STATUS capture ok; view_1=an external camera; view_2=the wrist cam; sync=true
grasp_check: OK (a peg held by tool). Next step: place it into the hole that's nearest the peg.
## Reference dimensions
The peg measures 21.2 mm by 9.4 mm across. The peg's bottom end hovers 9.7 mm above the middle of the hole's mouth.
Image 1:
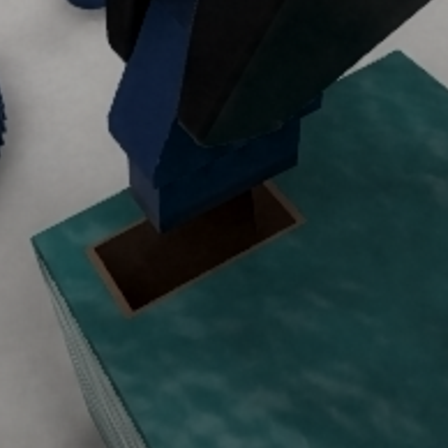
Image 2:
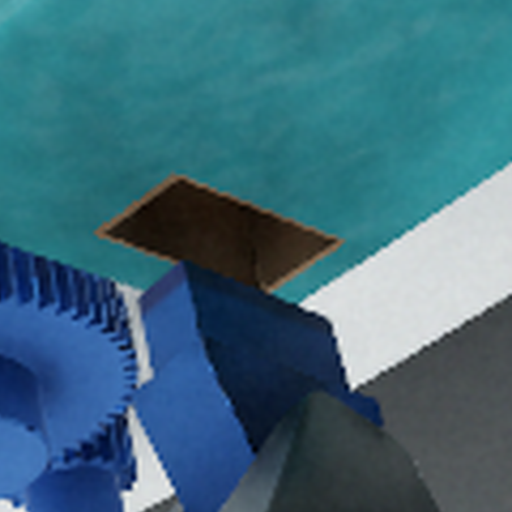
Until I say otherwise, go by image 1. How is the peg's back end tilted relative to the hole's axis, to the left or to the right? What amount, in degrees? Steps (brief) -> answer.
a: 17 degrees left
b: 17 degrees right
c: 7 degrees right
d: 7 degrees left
Leading end at (214, 179)
10 mm back along its center line: (215, 118)
If it were straight, that would be at (203, 117)
The difference has a component of 11.1 px to the right
At about 9.34 px/mm, that's 11.1 / 9.34 = 1.2 mm
Its back end leans asin(1.2 / 10) = 7° that way, so its leading end points to the left
=> c

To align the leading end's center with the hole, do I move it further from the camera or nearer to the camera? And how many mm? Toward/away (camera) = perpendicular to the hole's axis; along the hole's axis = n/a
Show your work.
Image 1: leading end at (214, 179), hole at (194, 235)
Image 2: leading end at (236, 309), hole at (223, 238)
Let g be the gap along the axis, d the offset away from image 1's camera, and s the offset to the right in image 1
s ≈ 3.5 mm
In image 1 it looks 5.6 mm out along the axis: 0.62 g + 0.79 d - 0.02 s = 5.6
In image 2 it looks -0.4 mm across the axis (right is positive): -0.97 d - 0.24 s = -0.4
Solving: g = 9.7 mm, d = -0.5 mm
=> 0.5 mm further

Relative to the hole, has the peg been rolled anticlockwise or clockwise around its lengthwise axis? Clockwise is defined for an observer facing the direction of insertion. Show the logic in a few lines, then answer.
Across its leading end, its midline runs from (144, 214) to (280, 146)
Matched to the hole, that would run from (142, 211) to (282, 148)
So it's rolled about 3° anticlockwise
=> anticlockwise

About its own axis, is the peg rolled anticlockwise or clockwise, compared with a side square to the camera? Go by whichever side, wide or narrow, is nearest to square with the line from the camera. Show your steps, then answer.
Across its leading end, its midline runs from (144, 214) to (280, 146)
Square to the camera, that would run from (132, 175) to (297, 183)
So it's rolled about 35° anticlockwise
=> anticlockwise

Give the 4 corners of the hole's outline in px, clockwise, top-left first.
(93, 247), (248, 166), (297, 222), (133, 311)

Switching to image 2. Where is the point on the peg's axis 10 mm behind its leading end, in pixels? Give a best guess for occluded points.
(257, 399)

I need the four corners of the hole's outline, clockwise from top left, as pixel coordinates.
(102, 234), (179, 178), (337, 241), (262, 291)

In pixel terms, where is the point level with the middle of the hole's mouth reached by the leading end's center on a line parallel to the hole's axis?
(215, 220)

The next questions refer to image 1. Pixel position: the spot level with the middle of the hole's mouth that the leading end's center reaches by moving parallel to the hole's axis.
(223, 234)

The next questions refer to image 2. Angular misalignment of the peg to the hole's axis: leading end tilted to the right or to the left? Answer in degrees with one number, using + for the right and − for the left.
0

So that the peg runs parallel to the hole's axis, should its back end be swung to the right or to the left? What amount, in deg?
0 degrees
